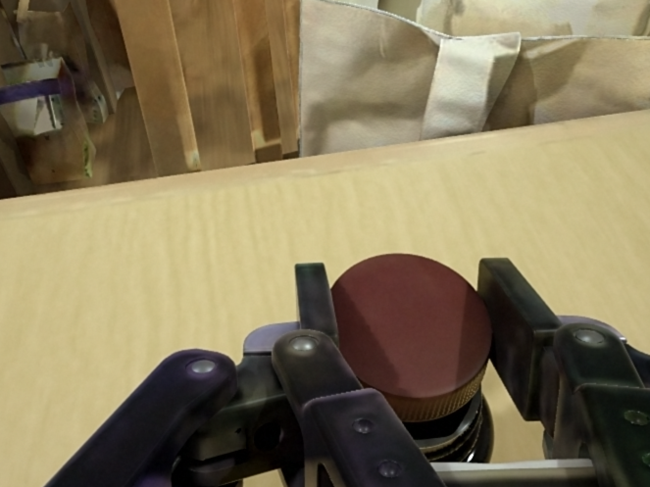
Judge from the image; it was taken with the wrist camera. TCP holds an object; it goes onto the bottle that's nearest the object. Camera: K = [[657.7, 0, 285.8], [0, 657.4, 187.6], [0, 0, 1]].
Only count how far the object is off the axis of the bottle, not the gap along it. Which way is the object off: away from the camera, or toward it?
away

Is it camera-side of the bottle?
No.

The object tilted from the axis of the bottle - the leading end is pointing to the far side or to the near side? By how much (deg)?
far side, 1°

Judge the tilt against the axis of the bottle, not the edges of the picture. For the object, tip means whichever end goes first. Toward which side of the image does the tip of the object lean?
Left

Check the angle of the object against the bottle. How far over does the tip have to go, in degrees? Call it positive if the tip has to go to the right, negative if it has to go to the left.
+5°

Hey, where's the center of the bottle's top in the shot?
(409, 379)

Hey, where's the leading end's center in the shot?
(401, 341)

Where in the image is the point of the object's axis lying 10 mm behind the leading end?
(406, 320)

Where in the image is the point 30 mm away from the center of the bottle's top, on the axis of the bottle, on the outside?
(416, 309)

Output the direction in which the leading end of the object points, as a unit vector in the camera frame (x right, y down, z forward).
[0.01, 0.69, 0.73]

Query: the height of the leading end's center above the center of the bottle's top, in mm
6.8 mm

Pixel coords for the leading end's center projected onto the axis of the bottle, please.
(411, 364)

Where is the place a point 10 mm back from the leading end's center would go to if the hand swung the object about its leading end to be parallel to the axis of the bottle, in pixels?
(403, 319)

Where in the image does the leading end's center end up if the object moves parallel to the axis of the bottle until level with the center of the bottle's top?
(400, 356)

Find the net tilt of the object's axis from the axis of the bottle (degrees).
5°
